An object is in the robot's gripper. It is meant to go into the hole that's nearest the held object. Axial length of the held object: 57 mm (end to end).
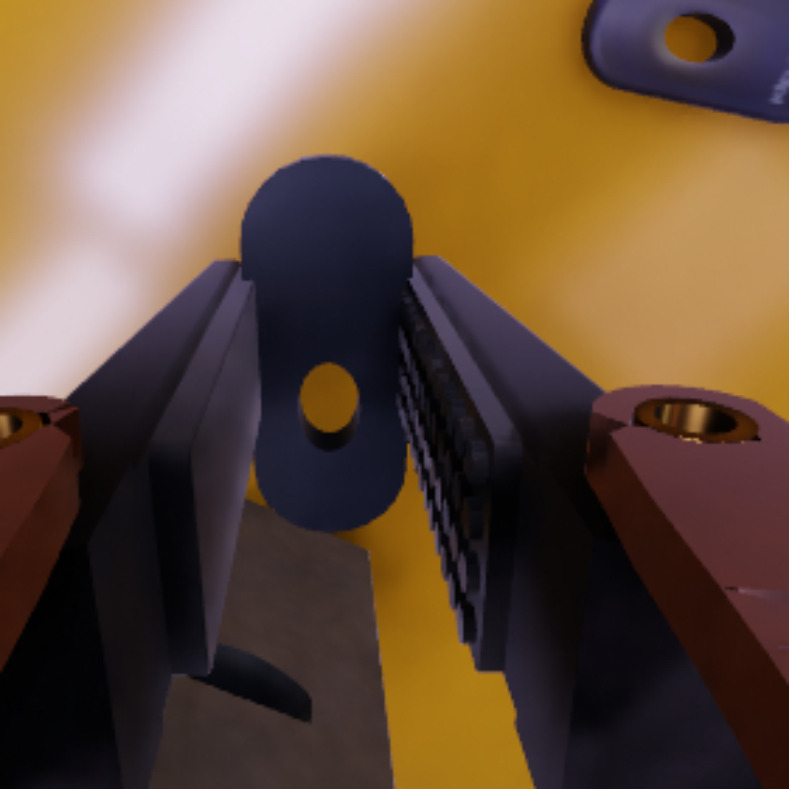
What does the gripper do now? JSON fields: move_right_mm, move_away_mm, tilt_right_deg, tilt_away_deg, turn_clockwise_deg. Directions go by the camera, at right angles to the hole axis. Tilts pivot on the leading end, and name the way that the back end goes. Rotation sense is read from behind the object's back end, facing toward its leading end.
{"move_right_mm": -0.8, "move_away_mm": 2.0, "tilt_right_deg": 25, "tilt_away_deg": 10, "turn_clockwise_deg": 0}
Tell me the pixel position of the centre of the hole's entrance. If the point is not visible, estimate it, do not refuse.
[242, 673]
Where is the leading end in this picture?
[330, 522]
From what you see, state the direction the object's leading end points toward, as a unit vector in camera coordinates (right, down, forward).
[0.02, 0.93, 0.36]
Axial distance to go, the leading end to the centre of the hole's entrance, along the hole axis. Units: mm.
36 mm
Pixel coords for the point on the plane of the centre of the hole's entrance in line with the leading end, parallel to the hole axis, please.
[242, 682]
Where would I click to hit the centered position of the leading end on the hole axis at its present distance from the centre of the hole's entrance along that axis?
[329, 514]
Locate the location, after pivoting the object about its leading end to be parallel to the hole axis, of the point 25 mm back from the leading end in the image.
[403, 391]
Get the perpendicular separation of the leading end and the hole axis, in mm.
2
